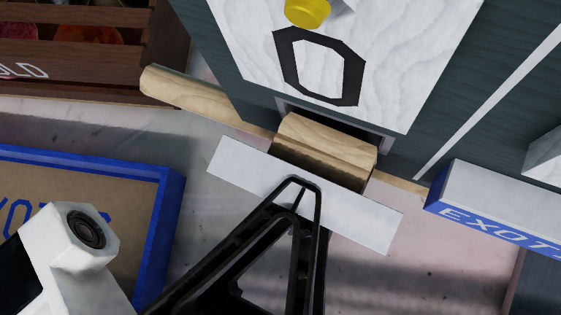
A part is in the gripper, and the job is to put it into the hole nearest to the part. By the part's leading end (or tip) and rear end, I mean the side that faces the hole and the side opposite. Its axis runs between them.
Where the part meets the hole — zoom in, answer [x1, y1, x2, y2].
[170, 70, 380, 280]
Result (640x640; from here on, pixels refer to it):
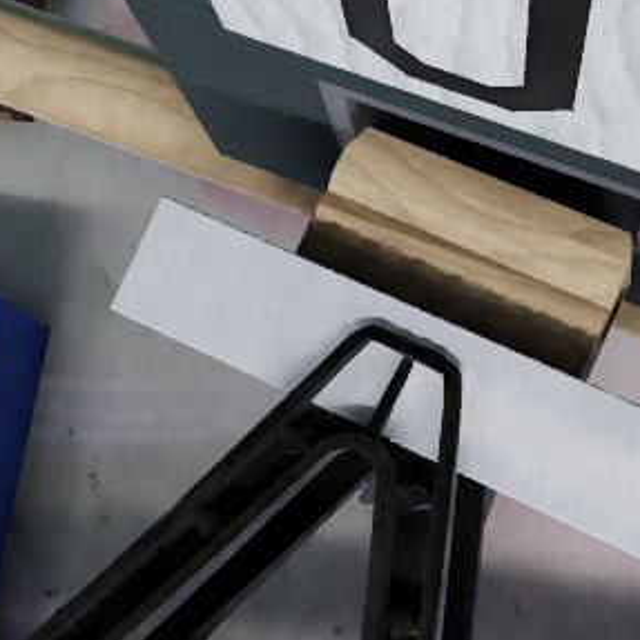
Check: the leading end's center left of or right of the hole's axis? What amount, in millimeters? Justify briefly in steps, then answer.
Leading end at [502, 189], hole at [497, 173]
Gap along the axis ≈ 2.6 mm
Pushed straight in, it lands at [509, 171]
Its miss has a component of 10.6 px right
Scale that way ≈ 7.41 px/mm
Offset = 10.6 / 7.41 = 1.4 mm
=> 1.4 mm right
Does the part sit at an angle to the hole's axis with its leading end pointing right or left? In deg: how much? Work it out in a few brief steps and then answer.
Leading end at [502, 189]
30 mm back along its center line: [409, 393]
If it were straight, that would be at [420, 396]
The difference has a component of 10.8 px left
At about 7.63 px/mm, that's 10.8 / 7.63 = 1.4 mm
Its rear end leans asin(1.4 / 30) = 3° that way, so its leading end points right
=> 3° right
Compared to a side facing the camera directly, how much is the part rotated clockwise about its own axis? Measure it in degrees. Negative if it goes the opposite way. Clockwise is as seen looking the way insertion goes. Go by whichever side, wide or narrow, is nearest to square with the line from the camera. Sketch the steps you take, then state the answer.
Across its leading end, its midline runs from [374, 137] to [636, 244]
Square to the camera, that would run from [372, 132] to [634, 247]
So it's rolled about 10° counterclockwise
=> -10
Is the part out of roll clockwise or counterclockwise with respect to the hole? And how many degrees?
3° counterclockwise
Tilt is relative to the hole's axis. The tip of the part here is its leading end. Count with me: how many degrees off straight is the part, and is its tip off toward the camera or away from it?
7 degrees, toward the camera.
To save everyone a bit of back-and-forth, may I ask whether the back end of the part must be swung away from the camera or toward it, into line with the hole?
Toward
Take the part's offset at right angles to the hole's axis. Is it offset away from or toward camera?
Toward
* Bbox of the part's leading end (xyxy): [363, 122, 637, 254]
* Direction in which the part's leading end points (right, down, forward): [0.42, -0.91, 0.05]
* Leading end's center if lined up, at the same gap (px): [490, 191]
